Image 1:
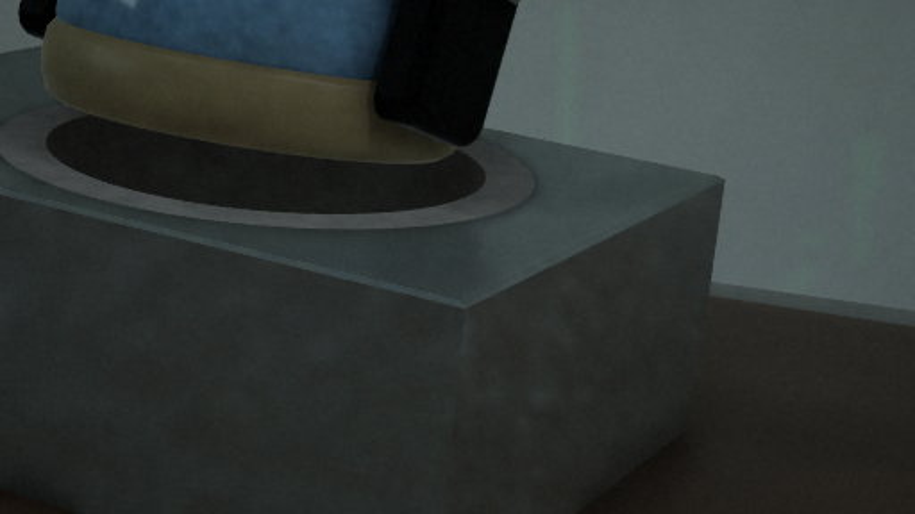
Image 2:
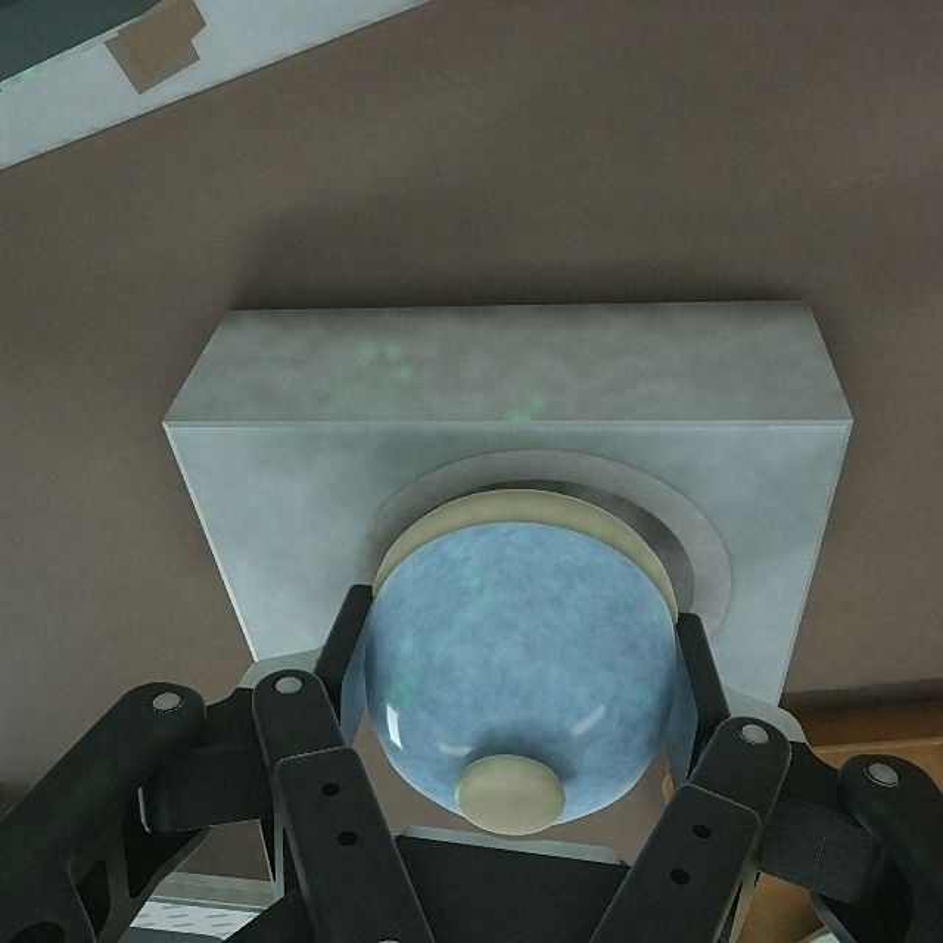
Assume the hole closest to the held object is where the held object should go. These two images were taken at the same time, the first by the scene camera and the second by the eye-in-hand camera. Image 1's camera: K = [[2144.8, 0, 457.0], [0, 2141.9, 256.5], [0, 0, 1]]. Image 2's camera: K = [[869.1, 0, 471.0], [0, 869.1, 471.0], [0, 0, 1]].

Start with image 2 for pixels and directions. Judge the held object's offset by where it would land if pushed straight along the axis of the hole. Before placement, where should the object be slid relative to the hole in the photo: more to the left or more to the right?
It should be slid more to the right.

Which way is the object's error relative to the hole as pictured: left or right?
Left

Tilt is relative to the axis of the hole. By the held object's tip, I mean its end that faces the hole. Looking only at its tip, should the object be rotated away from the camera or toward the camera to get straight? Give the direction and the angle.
Toward the camera, 8°

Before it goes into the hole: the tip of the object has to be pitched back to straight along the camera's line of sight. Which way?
Toward the lens

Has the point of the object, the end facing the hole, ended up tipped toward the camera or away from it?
Away from it
